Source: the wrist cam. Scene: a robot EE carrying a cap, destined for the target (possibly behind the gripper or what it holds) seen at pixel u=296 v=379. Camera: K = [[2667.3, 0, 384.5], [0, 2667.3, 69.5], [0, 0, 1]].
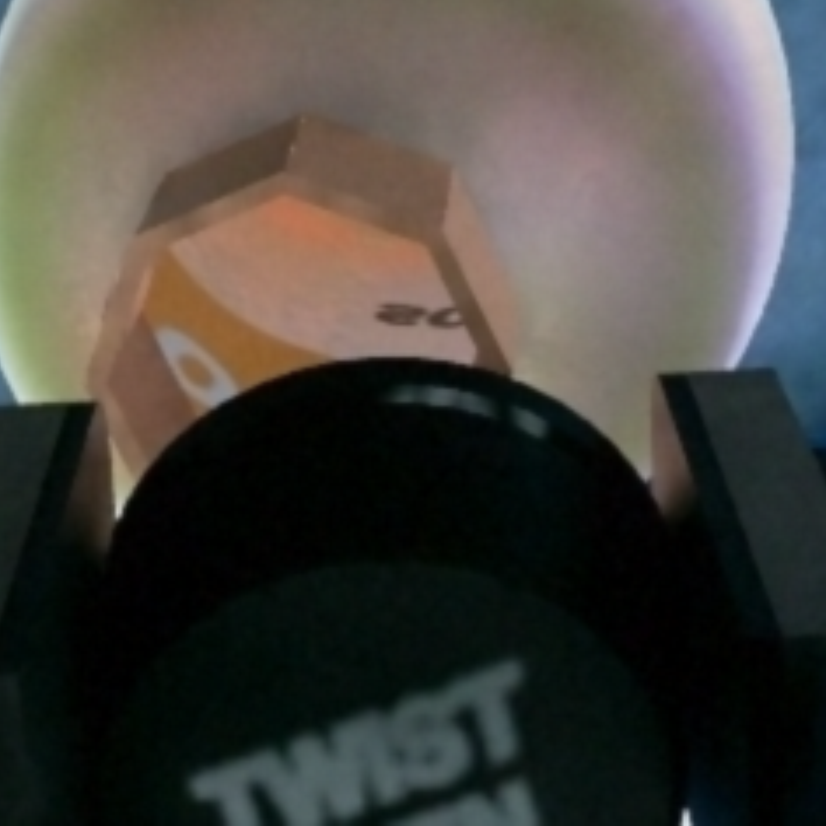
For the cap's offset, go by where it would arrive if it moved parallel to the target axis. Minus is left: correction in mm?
-8.4 mm

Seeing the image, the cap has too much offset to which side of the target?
The right

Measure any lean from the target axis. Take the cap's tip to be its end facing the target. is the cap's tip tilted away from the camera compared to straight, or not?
no

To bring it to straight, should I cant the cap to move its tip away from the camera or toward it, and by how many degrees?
Tip away from the camera, 8°

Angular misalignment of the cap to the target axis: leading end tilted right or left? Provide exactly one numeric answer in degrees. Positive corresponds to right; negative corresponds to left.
-7

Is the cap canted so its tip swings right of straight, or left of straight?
Left

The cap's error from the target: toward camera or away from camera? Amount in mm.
Away from camera, 4.4 mm.

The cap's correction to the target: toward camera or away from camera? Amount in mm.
Toward camera, 4.4 mm.
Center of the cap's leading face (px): [389, 608]
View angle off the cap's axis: 35°
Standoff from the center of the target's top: 19.5 mm
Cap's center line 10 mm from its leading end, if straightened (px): [376, 692]
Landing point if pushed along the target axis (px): [411, 471]
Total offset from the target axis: 9.5 mm
